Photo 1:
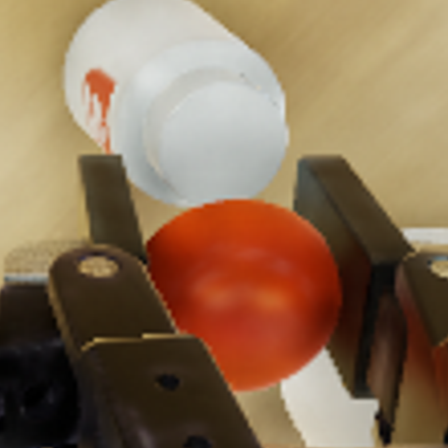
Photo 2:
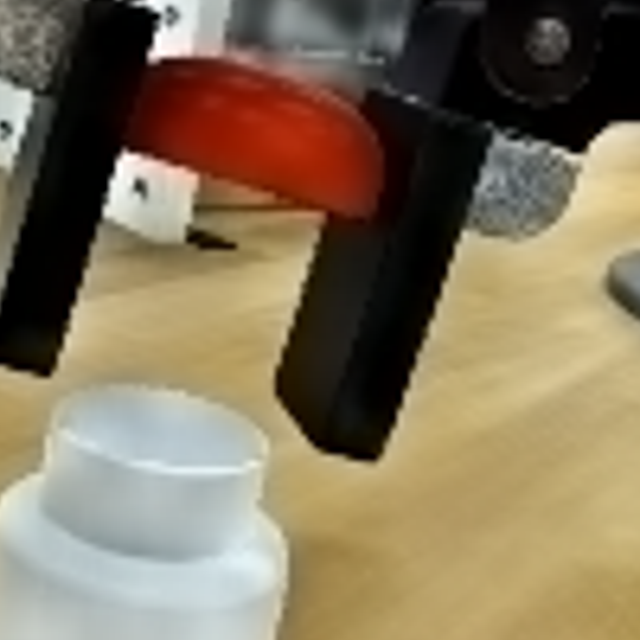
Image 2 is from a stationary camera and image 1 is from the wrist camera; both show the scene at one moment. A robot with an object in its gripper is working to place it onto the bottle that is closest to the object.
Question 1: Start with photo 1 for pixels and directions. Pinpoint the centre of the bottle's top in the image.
(224,147)
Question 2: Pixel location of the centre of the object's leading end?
(229,284)
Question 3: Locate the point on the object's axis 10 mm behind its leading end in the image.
(243,326)
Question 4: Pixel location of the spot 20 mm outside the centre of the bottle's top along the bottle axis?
(270,190)
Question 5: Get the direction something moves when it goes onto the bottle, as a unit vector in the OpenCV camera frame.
[-0.13, -0.33, 0.94]
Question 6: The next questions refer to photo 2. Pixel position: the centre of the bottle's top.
(162,423)
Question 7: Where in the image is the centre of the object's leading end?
(234,182)
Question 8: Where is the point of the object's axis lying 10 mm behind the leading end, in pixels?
(261,90)
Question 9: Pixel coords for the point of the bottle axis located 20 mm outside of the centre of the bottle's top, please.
(196,229)
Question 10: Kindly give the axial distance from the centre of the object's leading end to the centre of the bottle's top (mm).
22 mm
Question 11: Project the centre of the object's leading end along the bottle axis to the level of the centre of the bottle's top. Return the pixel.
(197,382)
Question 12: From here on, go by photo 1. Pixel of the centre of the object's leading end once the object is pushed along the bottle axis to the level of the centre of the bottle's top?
(183,225)
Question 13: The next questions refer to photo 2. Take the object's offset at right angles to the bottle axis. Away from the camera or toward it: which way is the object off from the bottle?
away
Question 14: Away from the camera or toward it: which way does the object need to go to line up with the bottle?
toward
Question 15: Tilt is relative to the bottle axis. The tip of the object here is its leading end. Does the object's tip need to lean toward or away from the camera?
It needs to lean away from the camera.
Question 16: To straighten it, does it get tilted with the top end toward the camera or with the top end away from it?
Top toward
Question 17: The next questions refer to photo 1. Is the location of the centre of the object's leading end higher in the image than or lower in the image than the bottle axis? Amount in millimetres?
Lower, 14 mm
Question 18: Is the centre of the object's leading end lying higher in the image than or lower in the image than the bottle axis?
Lower
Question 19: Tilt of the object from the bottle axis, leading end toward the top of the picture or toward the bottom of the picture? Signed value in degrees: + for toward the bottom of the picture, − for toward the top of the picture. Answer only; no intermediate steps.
-8.4
